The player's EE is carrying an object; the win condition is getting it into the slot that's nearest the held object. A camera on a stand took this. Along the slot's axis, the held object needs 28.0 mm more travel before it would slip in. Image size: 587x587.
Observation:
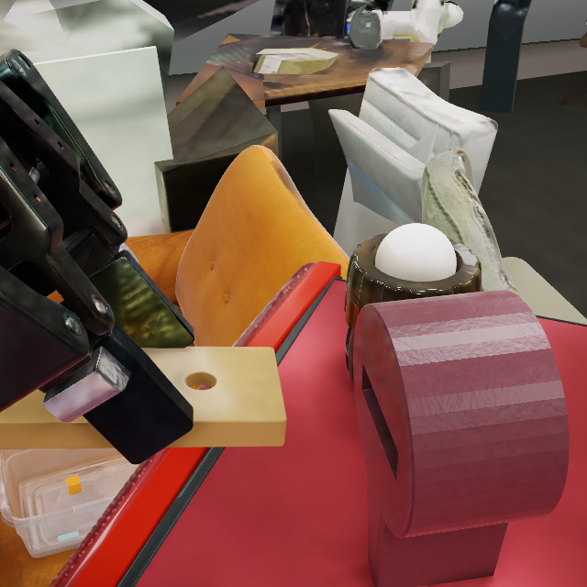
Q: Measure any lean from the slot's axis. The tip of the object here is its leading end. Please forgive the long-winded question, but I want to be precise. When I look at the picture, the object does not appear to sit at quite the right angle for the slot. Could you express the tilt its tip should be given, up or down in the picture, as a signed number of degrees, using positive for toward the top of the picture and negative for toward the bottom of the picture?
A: +7°

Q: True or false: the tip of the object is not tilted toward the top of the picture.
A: True

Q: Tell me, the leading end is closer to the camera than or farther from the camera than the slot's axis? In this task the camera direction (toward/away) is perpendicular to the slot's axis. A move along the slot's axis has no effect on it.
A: farther

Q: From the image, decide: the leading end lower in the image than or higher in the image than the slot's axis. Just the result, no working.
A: higher

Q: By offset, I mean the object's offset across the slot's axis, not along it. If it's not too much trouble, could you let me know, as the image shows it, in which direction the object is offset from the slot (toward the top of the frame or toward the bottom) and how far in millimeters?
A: Toward the top of the frame, 11.2 mm

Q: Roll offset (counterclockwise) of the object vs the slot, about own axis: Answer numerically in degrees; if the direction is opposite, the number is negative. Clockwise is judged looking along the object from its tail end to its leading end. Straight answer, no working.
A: +3

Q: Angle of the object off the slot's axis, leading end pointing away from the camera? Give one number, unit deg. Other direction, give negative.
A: +3
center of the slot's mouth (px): (378, 418)
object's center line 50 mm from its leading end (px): (115, 393)
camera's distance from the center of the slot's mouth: 22.8 cm
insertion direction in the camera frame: [0.99, -0.10, 0.12]
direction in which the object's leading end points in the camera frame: [0.99, 0.02, 0.15]
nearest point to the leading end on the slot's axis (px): (286, 430)
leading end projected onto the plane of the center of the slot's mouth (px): (366, 382)
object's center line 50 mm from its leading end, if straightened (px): (117, 413)
